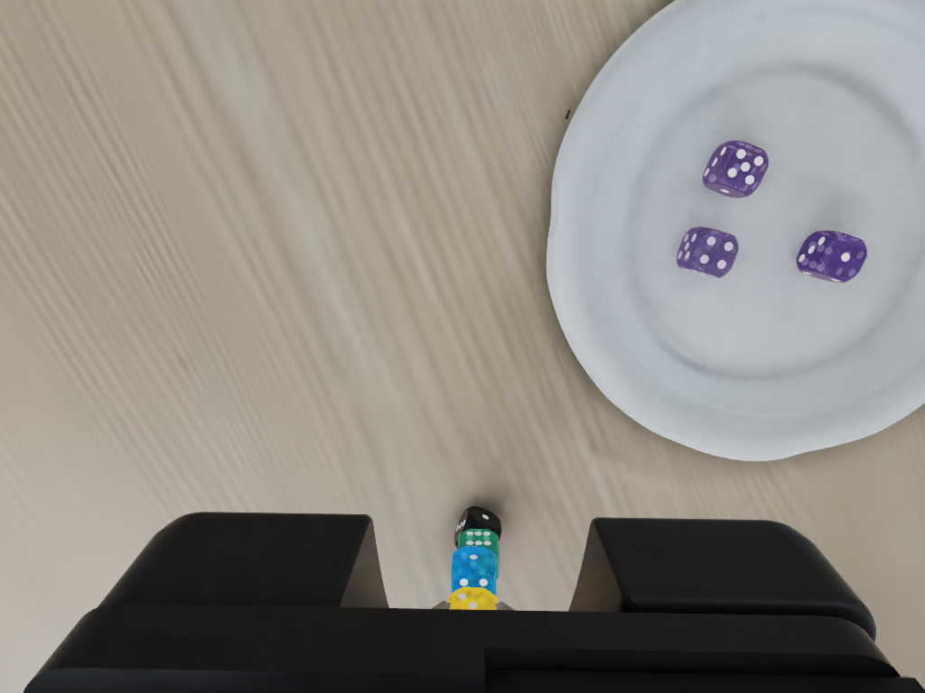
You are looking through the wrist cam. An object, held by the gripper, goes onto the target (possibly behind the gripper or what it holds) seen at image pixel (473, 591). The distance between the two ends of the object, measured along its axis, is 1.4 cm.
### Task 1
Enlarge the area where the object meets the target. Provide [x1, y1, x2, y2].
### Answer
[410, 520, 540, 650]
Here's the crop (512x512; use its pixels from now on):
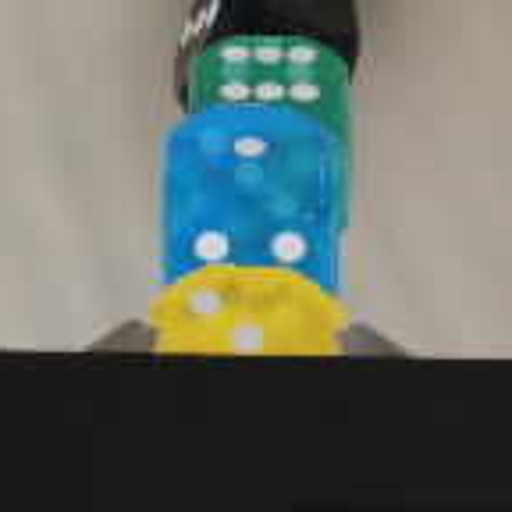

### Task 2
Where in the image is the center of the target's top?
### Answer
(250, 281)

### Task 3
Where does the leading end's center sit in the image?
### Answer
(245, 324)

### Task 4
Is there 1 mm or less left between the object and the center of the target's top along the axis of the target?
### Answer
no

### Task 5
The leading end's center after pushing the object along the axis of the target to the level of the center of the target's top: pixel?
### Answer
(244, 260)

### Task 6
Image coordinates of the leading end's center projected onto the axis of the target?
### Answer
(252, 346)

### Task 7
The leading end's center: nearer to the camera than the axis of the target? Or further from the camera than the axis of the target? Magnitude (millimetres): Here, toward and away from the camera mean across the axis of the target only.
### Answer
1.8 mm nearer

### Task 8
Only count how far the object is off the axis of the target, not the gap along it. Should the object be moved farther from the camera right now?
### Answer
Yes

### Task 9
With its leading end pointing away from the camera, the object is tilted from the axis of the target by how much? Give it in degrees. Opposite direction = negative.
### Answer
-13

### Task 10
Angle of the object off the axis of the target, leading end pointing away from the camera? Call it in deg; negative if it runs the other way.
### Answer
-13

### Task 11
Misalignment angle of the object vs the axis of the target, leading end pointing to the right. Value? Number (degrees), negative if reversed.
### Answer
1

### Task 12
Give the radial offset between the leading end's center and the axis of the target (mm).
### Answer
1.8
